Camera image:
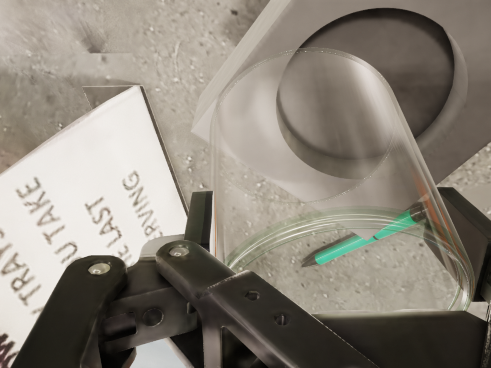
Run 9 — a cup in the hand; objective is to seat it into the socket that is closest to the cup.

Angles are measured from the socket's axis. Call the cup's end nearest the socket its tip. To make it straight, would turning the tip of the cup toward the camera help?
No
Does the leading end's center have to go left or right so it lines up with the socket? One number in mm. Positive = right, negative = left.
31
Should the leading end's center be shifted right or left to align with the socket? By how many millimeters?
right, 31 mm
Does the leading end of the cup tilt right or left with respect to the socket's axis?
left
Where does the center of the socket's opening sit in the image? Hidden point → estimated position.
(369, 103)
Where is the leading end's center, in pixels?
(303, 134)
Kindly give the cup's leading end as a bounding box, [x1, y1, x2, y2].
[210, 46, 397, 203]
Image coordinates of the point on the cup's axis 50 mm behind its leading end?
(320, 215)
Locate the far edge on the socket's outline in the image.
(384, 176)
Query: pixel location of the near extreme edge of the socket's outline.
(351, 13)
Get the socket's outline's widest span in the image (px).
198 px
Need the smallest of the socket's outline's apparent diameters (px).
165 px
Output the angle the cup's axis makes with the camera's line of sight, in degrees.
36 deg
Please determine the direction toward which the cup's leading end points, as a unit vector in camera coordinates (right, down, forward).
[-0.03, -0.65, 0.76]
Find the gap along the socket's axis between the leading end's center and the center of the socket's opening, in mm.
17 mm
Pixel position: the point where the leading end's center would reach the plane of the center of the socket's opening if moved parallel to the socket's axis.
(300, 115)
